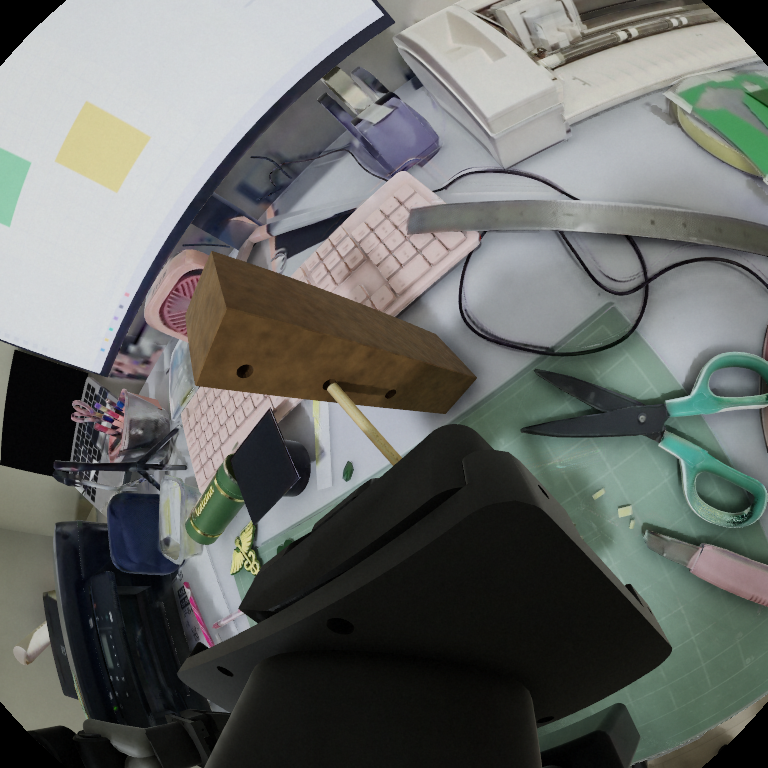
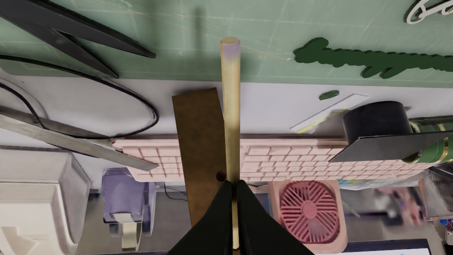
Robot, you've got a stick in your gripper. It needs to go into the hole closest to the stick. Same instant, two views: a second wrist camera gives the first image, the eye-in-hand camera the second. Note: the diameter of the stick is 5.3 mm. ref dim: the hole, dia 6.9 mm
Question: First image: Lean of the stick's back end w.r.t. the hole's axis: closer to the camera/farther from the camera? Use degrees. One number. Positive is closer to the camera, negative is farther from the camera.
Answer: -22
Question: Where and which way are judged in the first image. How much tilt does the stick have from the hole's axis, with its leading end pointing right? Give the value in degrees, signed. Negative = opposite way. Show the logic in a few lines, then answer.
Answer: Leading end at [330, 385]
30 mm back along its center line: [374, 435]
If it were straight, that would be at [360, 435]
The difference has a component of 12.2 px right
At about 2.36 px/mm, that's 12.2 / 2.36 = 5.2 mm
Its back end leans asin(5.2 / 30) = 10° that way, so its leading end points left
Final answer: -10
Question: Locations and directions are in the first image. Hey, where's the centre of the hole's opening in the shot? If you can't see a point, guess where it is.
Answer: [329, 384]
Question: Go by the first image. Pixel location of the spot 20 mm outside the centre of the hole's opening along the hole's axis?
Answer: [348, 416]
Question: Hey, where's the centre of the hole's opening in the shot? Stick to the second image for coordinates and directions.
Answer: [235, 244]
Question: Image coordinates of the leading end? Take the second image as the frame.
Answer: [235, 244]
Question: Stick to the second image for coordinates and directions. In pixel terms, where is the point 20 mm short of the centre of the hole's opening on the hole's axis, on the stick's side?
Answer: [235, 246]
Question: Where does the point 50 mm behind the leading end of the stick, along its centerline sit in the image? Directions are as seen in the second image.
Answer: [233, 198]
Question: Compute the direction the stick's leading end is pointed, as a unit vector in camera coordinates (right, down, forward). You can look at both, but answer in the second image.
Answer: [0.03, 0.74, 0.68]
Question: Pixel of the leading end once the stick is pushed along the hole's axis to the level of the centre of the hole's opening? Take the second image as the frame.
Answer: [235, 244]
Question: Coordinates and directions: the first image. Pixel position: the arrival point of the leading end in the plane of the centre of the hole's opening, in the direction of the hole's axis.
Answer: [330, 384]
